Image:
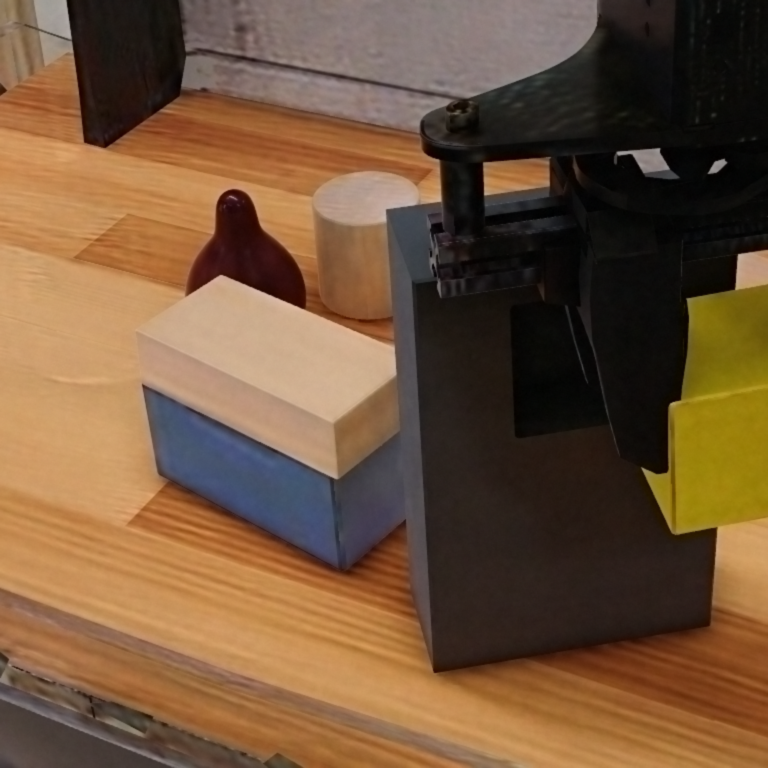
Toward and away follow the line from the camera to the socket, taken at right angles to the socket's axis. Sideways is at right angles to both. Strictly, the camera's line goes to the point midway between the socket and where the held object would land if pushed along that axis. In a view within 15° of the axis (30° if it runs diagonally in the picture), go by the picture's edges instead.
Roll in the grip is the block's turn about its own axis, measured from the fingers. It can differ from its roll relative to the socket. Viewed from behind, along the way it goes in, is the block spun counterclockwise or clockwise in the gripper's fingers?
counterclockwise
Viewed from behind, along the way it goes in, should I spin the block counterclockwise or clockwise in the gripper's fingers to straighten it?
clockwise
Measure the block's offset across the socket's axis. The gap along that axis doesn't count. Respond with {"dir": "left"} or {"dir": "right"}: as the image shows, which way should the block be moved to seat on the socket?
{"dir": "left"}
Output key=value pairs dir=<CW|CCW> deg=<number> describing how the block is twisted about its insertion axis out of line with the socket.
dir=CCW deg=2
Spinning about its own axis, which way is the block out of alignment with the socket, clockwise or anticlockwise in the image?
It's out anticlockwise.
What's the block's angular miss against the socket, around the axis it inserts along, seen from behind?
2 degrees counterclockwise
